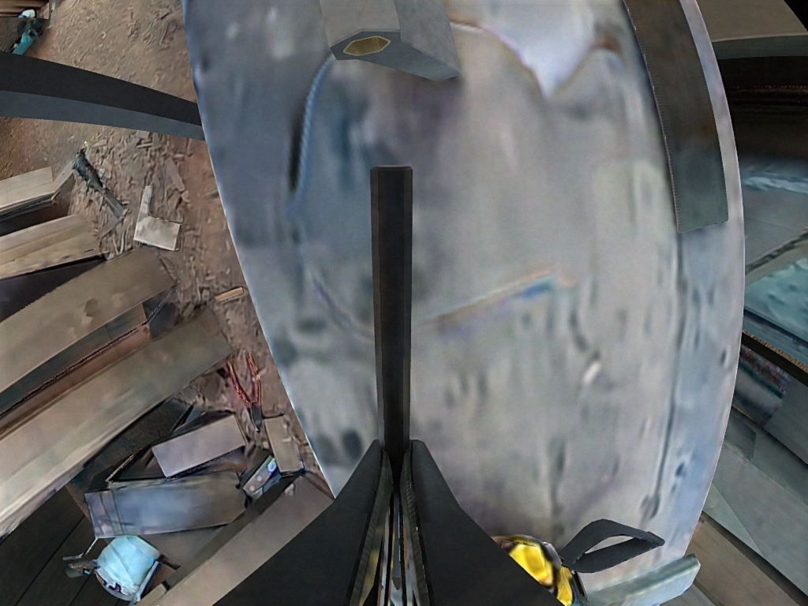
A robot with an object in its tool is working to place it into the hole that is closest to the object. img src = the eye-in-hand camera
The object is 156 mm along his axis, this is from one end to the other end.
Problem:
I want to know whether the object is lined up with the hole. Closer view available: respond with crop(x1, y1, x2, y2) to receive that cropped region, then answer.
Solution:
crop(140, 0, 510, 370)
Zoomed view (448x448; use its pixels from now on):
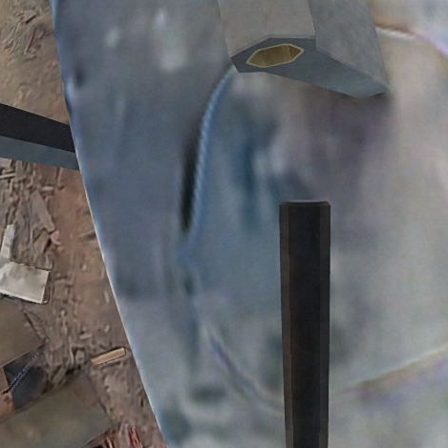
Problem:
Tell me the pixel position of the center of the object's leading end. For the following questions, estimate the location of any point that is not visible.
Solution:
(304, 200)
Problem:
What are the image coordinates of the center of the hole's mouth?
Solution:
(275, 56)
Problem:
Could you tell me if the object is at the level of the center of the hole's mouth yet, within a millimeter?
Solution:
No
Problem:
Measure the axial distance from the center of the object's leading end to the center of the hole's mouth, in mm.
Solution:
25.1 mm
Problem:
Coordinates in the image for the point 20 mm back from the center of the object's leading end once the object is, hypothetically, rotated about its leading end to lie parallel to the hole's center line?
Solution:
(331, 333)
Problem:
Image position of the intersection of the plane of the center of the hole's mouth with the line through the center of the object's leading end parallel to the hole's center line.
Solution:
(271, 44)
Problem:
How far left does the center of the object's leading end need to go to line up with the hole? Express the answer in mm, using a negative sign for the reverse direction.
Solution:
-0.1
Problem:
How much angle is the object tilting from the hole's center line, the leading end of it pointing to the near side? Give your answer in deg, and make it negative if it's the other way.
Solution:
8
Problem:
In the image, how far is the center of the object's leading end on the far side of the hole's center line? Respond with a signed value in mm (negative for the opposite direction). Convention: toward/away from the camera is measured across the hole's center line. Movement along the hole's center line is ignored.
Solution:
-5.0
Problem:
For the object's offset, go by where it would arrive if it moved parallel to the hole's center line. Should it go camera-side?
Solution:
No.
